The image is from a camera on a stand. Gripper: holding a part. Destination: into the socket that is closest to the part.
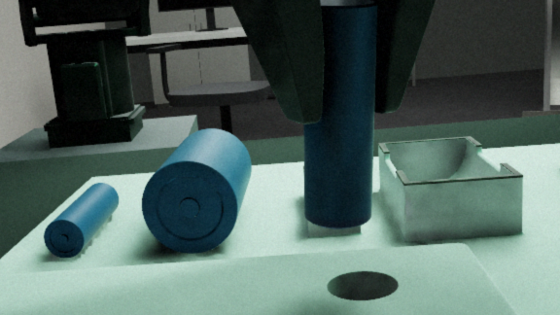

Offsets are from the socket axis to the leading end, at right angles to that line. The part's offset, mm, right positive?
-4.9 mm

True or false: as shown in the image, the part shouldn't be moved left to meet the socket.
True

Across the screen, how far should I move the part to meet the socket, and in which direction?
4.9 mm to the right

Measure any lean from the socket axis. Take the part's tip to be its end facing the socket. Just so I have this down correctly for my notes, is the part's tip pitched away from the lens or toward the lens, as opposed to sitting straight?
Away

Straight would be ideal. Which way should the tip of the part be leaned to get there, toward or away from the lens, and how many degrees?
Toward the lens, 5°

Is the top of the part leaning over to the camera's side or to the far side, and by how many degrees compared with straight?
To the camera's side, 5 degrees.

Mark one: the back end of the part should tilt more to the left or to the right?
left

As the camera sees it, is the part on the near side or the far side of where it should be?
the far side

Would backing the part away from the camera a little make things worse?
Yes
